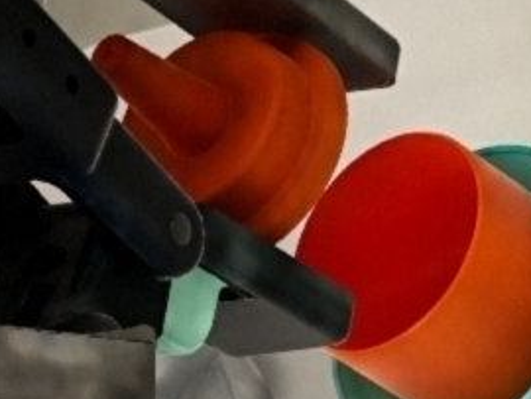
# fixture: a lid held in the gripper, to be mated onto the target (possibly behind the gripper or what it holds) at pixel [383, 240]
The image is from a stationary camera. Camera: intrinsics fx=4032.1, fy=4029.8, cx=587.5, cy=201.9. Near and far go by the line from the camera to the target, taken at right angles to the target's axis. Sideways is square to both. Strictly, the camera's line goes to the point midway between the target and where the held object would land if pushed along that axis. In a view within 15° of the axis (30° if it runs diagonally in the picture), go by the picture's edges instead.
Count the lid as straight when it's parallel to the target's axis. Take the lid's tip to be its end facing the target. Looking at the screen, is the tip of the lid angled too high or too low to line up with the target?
Too low

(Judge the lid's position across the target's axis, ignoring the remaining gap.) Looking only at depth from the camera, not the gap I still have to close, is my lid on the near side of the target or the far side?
It's on the far side.

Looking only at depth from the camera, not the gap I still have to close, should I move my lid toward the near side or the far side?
Toward the near side.

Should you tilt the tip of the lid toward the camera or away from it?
toward
